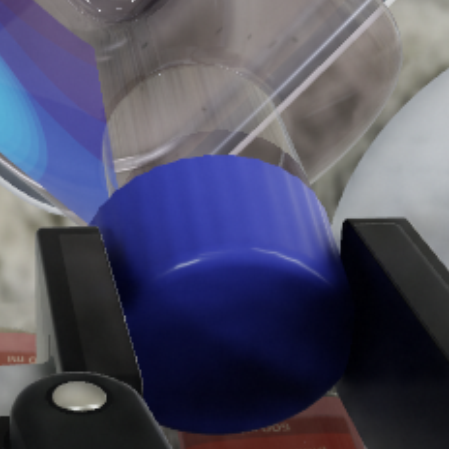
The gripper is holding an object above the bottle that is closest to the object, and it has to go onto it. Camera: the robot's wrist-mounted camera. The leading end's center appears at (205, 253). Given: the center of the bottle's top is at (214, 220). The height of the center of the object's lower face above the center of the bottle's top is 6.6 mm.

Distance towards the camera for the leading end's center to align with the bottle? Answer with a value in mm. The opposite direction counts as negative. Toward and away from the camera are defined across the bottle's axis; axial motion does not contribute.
0
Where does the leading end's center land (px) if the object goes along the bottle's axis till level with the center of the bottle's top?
(198, 227)
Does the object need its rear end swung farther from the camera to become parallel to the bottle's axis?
No
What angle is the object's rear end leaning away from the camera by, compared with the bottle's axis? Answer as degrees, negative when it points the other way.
+12
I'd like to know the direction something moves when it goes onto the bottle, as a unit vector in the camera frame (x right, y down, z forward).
[0.04, -0.37, 0.93]
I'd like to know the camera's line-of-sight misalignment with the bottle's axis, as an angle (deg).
30 deg
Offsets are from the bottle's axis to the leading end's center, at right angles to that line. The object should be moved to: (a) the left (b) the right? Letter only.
b
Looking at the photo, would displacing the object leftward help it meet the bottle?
No
